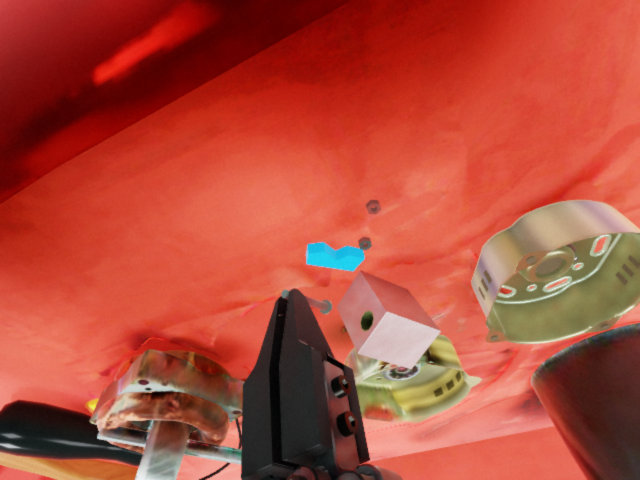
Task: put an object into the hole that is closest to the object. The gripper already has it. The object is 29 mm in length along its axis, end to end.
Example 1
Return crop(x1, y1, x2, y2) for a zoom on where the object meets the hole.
crop(280, 260, 400, 380)
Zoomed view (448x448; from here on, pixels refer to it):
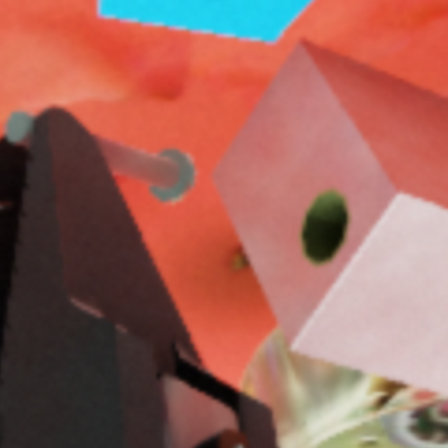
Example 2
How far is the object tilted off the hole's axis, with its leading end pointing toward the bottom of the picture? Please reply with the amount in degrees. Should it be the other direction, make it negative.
-1
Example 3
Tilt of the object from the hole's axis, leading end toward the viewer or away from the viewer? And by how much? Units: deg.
away, 24°
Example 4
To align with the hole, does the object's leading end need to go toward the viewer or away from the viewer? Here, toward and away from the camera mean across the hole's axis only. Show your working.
Leading end at (180, 178), hole at (324, 227)
Gap along the axis ≈ 23.5 mm
Pushed straight in, it lands at (337, 231)
Its miss has a component of 14.3 px toward the viewer
Scale that way ≈ 4.78 px/mm
Offset = 14.3 / 4.78 = 3.0 mm
Answer: away
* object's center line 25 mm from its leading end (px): (40, 133)
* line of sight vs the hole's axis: 55°
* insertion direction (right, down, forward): [0.84, 0.36, 0.41]
